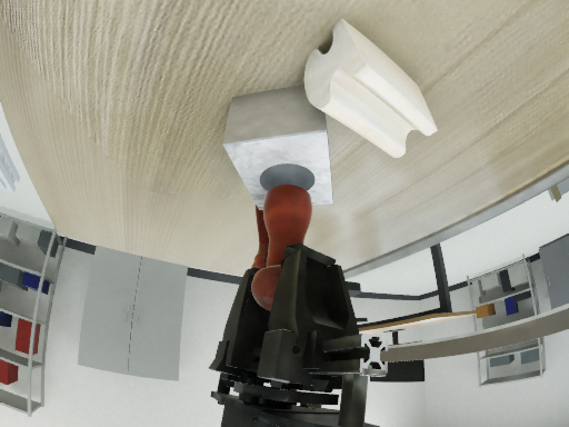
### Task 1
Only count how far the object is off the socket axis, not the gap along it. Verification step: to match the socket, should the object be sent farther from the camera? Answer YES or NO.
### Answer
NO

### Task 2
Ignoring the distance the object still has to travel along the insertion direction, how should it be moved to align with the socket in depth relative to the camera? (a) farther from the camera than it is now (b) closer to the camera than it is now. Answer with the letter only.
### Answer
b

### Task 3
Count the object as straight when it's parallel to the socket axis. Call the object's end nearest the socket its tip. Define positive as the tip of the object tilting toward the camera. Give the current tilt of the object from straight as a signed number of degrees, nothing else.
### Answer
-5

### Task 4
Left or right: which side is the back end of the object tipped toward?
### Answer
Left

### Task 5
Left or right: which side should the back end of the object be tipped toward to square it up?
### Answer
Right
